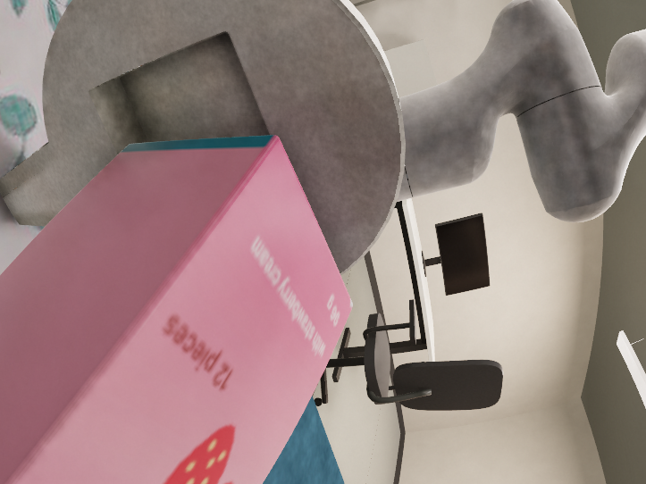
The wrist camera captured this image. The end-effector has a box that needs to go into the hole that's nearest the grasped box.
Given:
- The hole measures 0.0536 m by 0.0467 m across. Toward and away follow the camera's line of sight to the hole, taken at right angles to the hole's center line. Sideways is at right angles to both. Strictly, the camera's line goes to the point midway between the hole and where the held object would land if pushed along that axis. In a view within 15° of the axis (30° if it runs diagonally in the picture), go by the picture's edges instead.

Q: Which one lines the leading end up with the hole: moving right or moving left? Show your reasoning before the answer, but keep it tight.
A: Leading end at (241, 225), hole at (189, 155)
Gap along the axis ≈ 12.8 mm
Pushed straight in, it lands at (257, 197)
Its miss has a component of 79.0 px right
Scale that way ≈ 3.82 px/mm
Offset = 79.0 / 3.82 = 20.7 mm
So: left
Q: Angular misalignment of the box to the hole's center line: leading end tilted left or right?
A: right
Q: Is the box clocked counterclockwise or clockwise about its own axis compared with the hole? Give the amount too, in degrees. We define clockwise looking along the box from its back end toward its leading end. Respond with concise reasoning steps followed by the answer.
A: Across its leading end, its midline runs from (189, 136) to (280, 288)
Matched to the hole, that would run from (186, 136) to (283, 289)
So it's rolled about 2° clockwise
So: 2° clockwise
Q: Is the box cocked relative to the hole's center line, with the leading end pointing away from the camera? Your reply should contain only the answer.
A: no
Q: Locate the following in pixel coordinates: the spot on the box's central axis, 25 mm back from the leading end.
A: (181, 310)
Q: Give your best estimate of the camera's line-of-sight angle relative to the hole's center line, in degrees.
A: 37
